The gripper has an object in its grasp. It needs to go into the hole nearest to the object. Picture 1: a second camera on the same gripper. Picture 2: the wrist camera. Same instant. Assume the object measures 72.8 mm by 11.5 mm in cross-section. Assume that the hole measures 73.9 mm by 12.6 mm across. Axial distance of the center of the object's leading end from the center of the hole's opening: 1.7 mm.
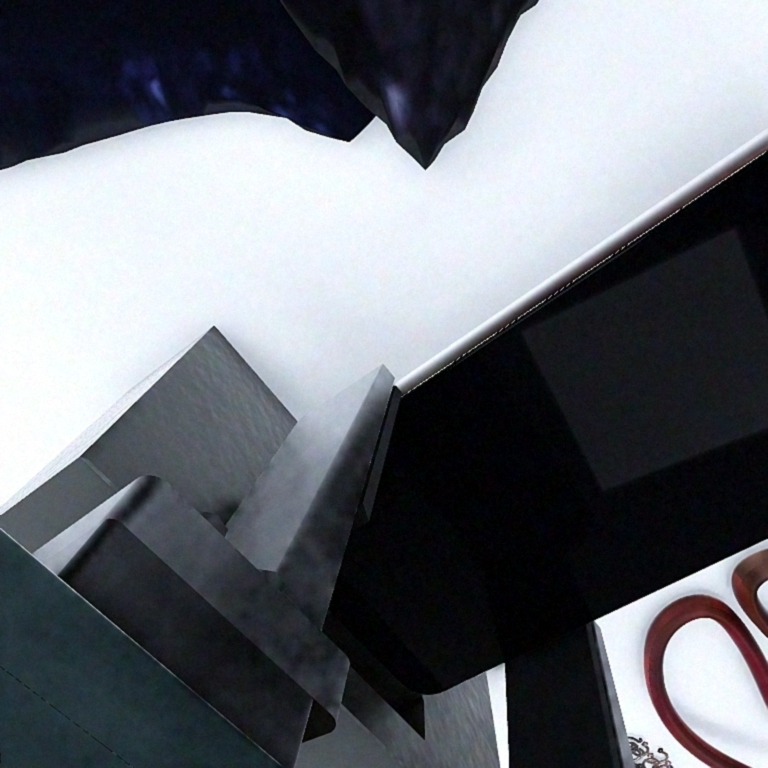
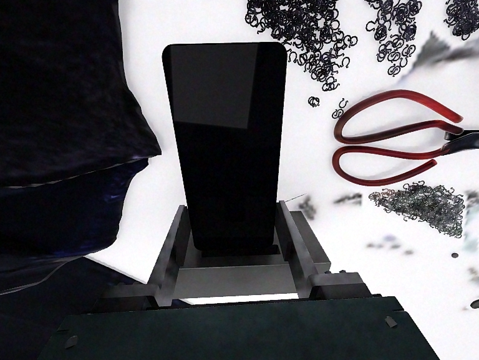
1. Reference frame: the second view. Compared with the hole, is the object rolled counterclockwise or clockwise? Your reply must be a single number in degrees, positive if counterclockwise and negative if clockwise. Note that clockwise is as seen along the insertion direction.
-1
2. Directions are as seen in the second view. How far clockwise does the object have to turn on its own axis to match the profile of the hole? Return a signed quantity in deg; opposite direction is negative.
-1
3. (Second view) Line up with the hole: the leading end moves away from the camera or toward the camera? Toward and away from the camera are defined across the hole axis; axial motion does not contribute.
toward
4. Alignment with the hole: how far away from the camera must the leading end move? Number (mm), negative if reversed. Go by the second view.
-5.5
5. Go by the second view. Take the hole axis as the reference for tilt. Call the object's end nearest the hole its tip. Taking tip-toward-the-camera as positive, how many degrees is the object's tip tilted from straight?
-2 degrees
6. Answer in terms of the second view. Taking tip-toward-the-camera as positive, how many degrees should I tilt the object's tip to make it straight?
2 degrees
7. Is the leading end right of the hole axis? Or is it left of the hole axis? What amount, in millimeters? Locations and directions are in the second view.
left, 5.6 mm
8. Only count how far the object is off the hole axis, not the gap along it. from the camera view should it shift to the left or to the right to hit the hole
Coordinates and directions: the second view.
to the right
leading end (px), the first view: (334, 598)
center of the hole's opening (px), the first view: (339, 631)
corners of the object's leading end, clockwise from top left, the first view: (252, 493), (414, 660), (412, 697), (237, 522)
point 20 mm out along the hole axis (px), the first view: (405, 596)
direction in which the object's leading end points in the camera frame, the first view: [-0.79, 0.54, 0.30]
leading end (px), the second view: (234, 245)
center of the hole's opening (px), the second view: (240, 250)
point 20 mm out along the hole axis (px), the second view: (240, 233)
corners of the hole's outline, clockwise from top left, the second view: (200, 247), (277, 244), (280, 254), (199, 257)
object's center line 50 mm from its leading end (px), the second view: (232, 201)
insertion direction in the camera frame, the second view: [-0.01, 0.90, 0.43]
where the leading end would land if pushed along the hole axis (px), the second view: (234, 246)
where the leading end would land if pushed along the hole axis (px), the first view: (329, 600)
